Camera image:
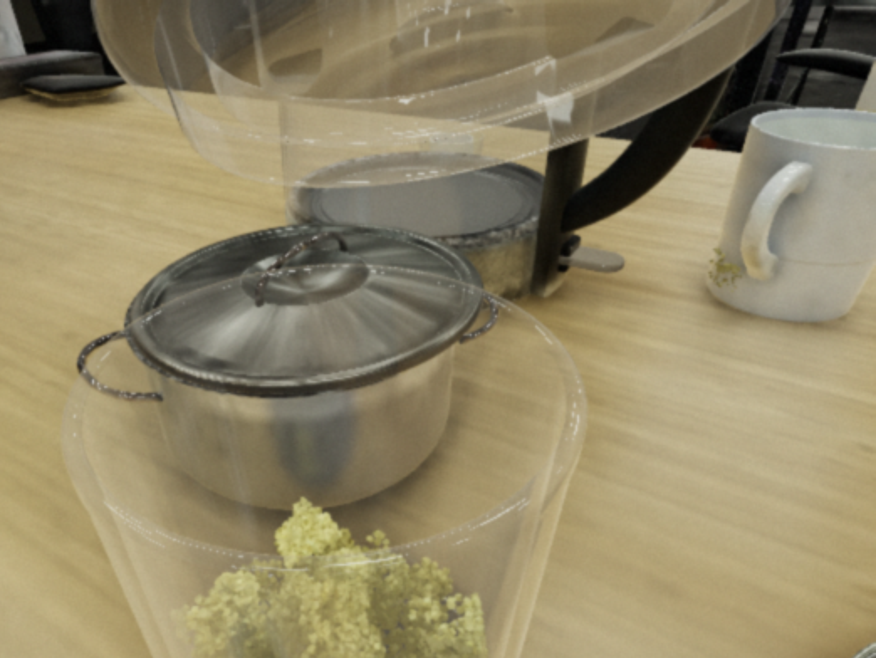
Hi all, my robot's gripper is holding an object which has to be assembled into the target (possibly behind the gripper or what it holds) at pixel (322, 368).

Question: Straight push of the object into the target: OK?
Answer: Not yet. Tilt the object's upper end 8 degrees to the right and 31 degrees nearer to the camera, pivoting on its lower end. Move the object 21 mm to the left and 4 mm nearer to the camera. Then push it straight in.
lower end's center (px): (461, 113)
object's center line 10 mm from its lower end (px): (452, 37)
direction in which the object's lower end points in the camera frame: [0.15, 0.98, 0.10]
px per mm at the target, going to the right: 5.8
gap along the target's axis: 39 mm
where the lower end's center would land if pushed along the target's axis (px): (444, 355)
